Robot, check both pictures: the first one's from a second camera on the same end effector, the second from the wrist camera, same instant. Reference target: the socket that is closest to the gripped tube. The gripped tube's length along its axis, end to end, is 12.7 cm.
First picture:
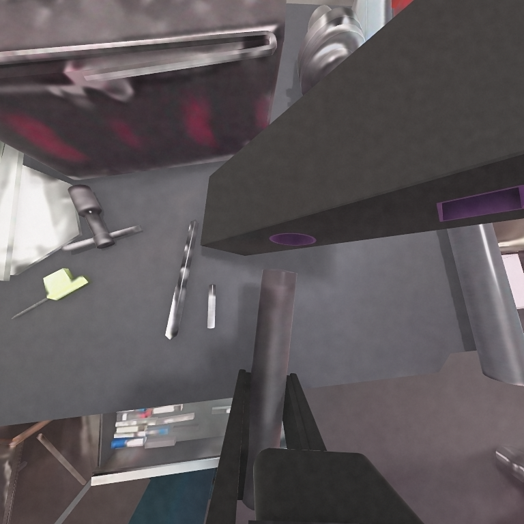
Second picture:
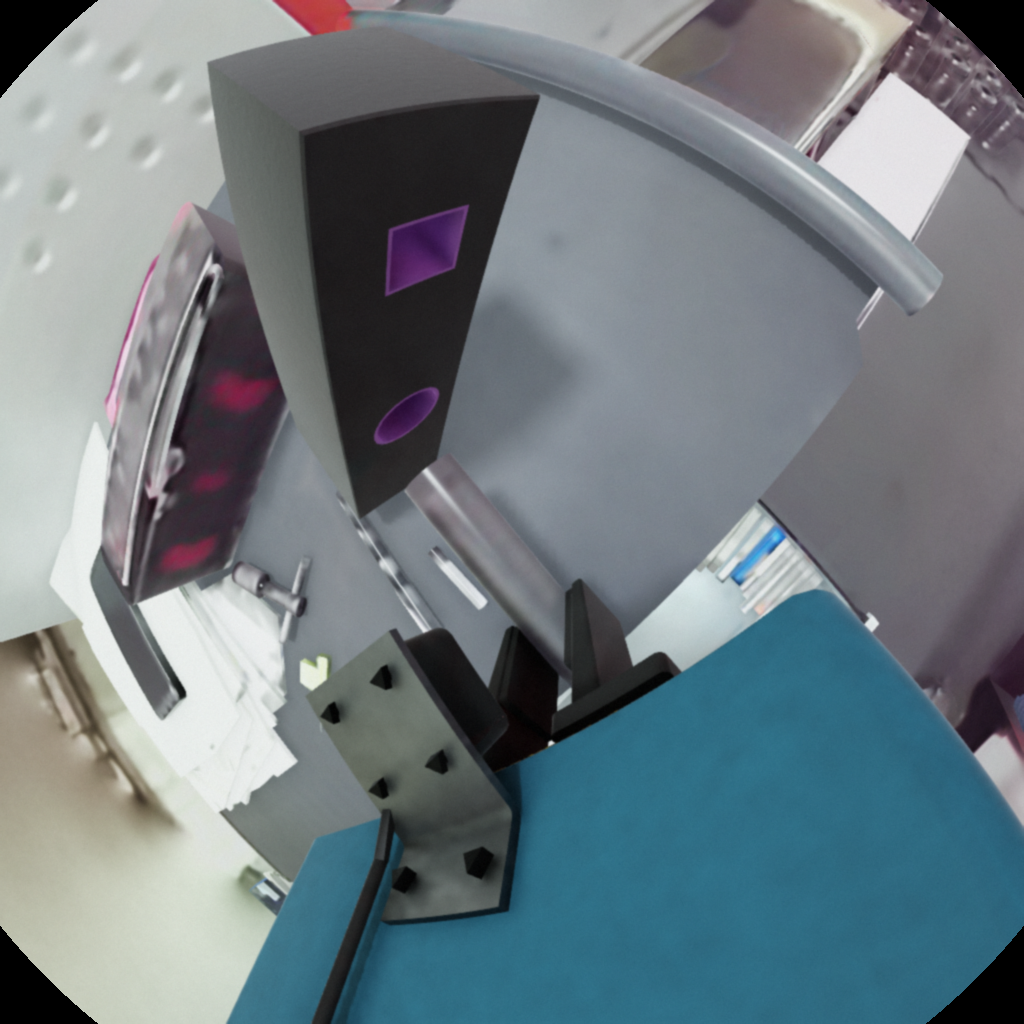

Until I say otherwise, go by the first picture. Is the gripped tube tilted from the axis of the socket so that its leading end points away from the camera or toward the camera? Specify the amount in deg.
toward, 6°
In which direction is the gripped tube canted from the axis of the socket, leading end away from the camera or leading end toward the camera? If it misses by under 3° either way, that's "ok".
toward
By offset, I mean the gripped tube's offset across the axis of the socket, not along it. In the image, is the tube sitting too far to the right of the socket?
No
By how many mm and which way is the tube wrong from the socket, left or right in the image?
6.5 mm left
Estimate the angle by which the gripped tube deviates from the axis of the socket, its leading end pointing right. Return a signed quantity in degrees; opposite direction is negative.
3
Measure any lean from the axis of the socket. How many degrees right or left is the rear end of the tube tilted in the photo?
3° left.
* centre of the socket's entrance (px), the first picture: [292, 240]
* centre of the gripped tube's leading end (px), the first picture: [279, 269]
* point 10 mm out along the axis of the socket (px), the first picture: [291, 255]
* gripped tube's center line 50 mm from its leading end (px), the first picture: [270, 353]
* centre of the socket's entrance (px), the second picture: [407, 416]
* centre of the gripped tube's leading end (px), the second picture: [425, 469]
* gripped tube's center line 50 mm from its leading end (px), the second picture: [518, 582]
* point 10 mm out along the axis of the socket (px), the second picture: [423, 437]
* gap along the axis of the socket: 18.7 mm
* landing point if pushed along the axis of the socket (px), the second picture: [394, 429]
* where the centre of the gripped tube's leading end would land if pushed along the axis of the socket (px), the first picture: [281, 238]
